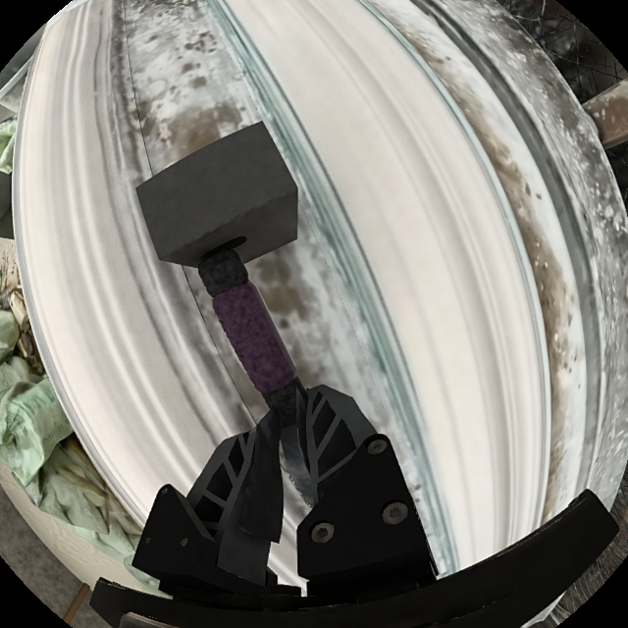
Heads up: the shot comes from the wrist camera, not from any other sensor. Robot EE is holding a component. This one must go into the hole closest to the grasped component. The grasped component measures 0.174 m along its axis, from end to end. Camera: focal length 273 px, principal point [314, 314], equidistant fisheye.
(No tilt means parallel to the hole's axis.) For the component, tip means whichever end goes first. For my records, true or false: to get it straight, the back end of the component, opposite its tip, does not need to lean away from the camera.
True

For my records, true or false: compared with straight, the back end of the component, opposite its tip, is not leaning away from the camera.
False

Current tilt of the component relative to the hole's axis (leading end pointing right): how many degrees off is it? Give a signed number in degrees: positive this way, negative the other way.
0

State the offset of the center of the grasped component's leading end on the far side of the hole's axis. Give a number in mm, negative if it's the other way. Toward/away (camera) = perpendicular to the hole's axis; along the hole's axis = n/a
-1.8
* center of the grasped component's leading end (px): [214, 254]
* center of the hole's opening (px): [223, 248]
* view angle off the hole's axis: 75°
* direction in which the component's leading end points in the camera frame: [-0.40, -0.89, -0.22]
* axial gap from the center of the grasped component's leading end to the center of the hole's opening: 0.9 mm
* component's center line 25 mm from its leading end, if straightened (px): [240, 310]
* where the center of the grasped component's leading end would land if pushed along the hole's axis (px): [214, 252]
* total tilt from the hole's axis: 7°
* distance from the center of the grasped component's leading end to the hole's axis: 4.6 mm
